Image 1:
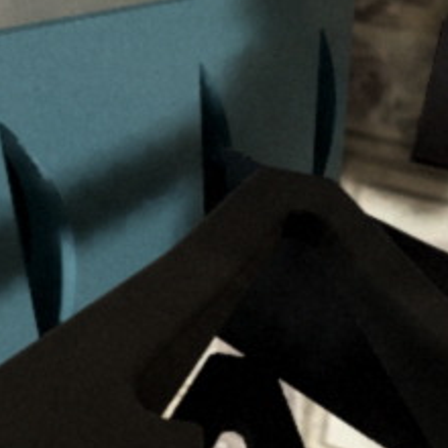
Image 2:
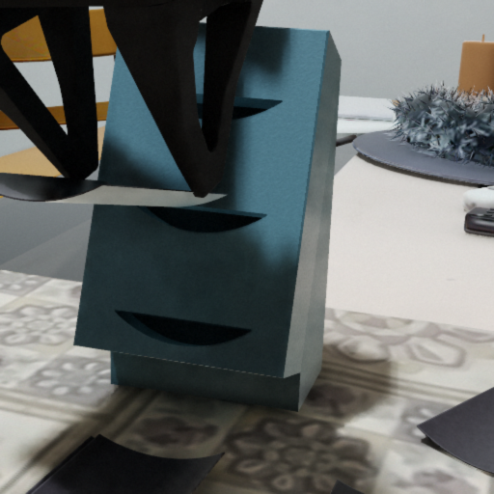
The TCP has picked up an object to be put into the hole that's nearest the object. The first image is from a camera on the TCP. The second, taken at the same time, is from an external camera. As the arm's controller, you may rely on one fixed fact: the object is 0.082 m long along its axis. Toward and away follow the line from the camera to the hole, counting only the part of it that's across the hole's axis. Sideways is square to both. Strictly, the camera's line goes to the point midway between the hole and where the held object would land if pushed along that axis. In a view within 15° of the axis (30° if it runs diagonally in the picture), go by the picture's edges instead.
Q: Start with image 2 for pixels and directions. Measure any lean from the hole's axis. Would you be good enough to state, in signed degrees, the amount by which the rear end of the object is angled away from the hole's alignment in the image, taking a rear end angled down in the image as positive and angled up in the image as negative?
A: +10°

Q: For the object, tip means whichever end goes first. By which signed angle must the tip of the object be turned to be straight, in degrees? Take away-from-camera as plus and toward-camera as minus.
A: +7°

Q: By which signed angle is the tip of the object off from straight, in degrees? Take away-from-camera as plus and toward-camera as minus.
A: -7°

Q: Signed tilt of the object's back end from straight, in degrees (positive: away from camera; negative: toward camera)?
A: +7°

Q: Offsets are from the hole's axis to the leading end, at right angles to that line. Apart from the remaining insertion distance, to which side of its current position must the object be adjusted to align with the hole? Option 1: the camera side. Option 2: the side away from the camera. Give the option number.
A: 1

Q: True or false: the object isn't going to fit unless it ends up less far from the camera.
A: True

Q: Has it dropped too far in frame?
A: No

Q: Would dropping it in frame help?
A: Yes

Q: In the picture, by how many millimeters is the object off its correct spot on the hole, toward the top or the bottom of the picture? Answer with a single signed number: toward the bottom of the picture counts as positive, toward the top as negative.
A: -3.0 mm
